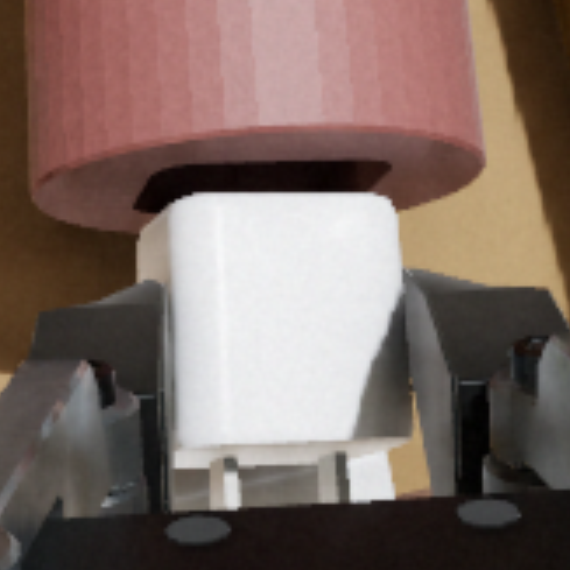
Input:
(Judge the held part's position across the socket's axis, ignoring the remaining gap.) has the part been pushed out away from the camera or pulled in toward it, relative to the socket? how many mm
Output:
pulled in toward the camera, 5.1 mm

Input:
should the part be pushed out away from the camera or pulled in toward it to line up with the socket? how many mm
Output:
pushed out away from the camera, 5.1 mm

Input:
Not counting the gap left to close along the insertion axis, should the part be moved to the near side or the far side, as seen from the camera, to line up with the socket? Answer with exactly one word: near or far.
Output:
far
